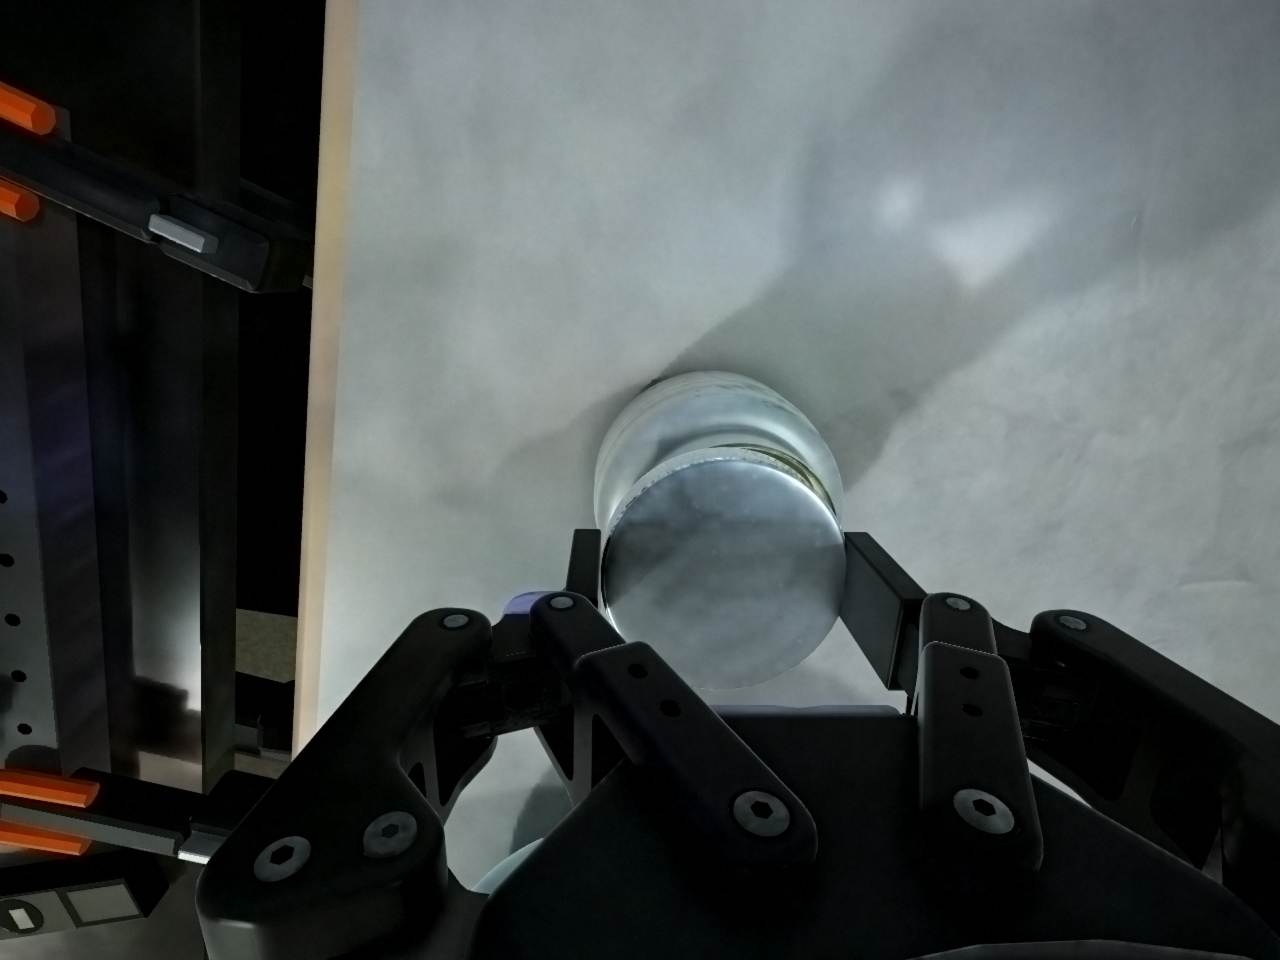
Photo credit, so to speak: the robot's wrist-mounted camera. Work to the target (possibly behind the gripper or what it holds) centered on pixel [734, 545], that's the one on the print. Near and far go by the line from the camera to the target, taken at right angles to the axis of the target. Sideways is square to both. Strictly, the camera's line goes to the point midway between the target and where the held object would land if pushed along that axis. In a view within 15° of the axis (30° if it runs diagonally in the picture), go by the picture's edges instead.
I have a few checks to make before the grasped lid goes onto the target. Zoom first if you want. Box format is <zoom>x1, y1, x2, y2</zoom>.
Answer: <zoom>550, 350, 940, 740</zoom>
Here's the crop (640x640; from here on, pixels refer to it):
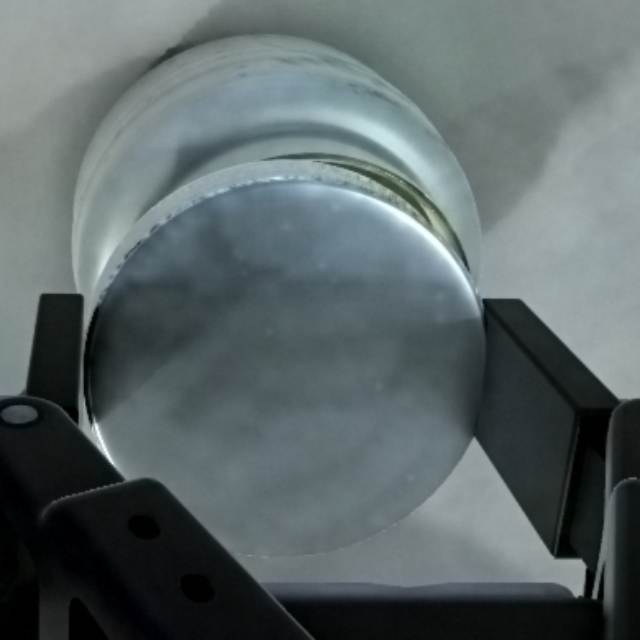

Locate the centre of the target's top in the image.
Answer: (302, 321)

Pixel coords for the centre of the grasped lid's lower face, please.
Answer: (277, 347)

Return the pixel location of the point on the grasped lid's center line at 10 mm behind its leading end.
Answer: (286, 371)

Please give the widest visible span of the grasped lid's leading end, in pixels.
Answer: 386

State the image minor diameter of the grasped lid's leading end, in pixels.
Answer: 357

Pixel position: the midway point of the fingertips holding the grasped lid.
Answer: (280, 338)

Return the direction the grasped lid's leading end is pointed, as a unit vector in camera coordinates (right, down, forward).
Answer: [-0.02, -0.25, 0.97]

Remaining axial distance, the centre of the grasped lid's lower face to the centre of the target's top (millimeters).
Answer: 5.1 mm

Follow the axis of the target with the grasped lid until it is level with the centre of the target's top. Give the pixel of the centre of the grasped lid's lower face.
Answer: (272, 334)

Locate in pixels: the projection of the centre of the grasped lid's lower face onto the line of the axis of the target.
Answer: (308, 334)

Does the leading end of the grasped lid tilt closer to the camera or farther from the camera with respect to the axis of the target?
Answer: farther
